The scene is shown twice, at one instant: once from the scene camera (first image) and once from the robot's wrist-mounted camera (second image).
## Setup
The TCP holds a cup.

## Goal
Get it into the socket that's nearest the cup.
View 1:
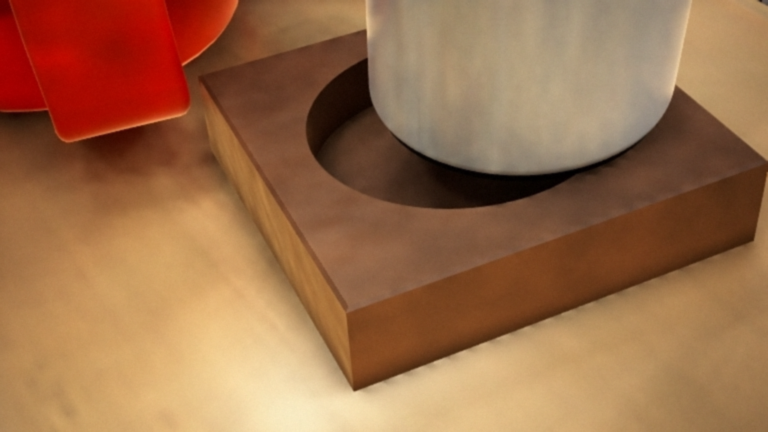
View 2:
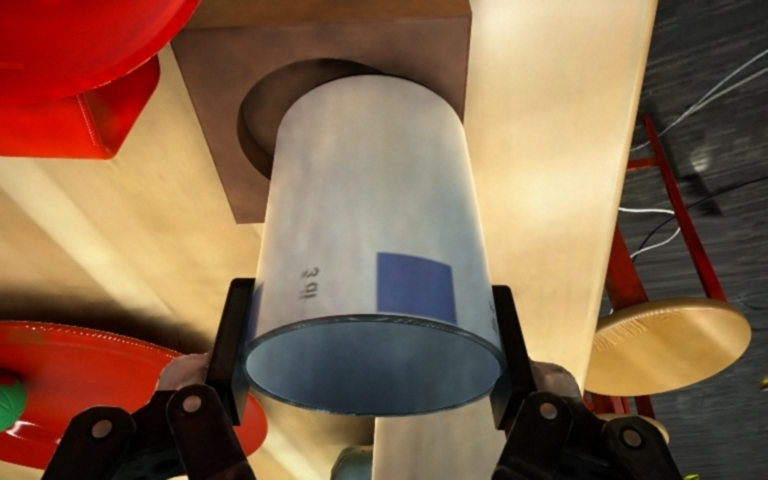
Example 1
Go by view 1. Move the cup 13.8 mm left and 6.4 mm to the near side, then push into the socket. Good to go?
Not yet. Tilt the cup's rear end 3.8 deg to the far side, pivoting on its leading end. Then make that move, and slide it straight in.
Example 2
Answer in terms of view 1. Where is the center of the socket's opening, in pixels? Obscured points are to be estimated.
(459, 114)
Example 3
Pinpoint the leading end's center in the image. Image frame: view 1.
(519, 88)
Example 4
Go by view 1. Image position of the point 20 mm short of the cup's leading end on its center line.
(524, 16)
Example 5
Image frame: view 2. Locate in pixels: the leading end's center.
(371, 141)
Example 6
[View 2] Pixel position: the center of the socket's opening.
(331, 137)
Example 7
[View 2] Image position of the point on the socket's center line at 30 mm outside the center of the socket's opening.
(327, 192)
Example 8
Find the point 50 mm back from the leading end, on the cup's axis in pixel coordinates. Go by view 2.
(371, 248)
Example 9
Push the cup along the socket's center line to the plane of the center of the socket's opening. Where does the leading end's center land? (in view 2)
(371, 137)
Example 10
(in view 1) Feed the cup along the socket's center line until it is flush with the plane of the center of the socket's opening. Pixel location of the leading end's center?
(519, 98)
